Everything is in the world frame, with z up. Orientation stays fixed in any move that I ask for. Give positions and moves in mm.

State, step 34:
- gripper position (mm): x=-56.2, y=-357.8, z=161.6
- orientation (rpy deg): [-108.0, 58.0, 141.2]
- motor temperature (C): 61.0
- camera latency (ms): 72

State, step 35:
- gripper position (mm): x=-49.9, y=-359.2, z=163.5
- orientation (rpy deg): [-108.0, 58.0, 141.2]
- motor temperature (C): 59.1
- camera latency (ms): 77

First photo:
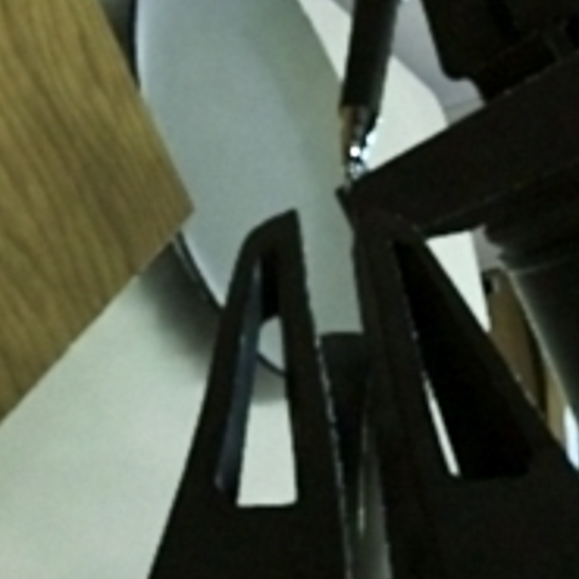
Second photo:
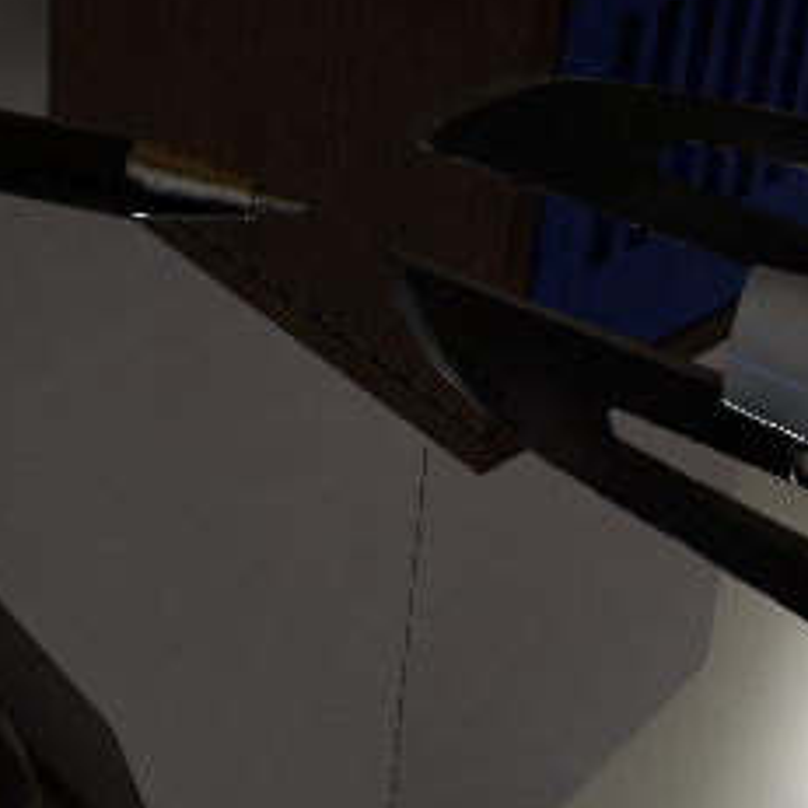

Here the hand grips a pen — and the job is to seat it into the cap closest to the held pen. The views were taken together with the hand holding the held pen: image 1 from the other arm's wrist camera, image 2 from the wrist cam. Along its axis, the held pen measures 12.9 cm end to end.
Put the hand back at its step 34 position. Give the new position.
x=-56.2, y=-357.8, z=161.6
